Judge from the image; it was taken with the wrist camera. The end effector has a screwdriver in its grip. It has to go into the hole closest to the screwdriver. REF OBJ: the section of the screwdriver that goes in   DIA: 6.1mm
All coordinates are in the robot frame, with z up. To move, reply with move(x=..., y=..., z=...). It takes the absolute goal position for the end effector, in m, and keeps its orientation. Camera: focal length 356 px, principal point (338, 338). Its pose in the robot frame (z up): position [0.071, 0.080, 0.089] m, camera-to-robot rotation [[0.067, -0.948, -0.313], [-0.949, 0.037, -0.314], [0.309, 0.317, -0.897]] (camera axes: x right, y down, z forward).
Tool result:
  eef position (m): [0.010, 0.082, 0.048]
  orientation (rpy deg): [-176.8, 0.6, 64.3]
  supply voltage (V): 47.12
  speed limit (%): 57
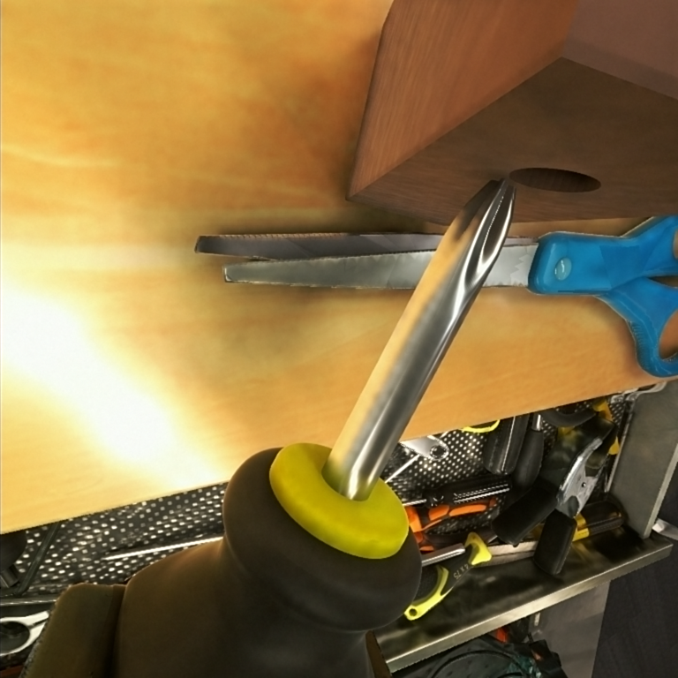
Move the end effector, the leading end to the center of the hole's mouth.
move(x=0.010, y=0.080, z=0.052)
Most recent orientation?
[-176.8, 0.6, 64.3]
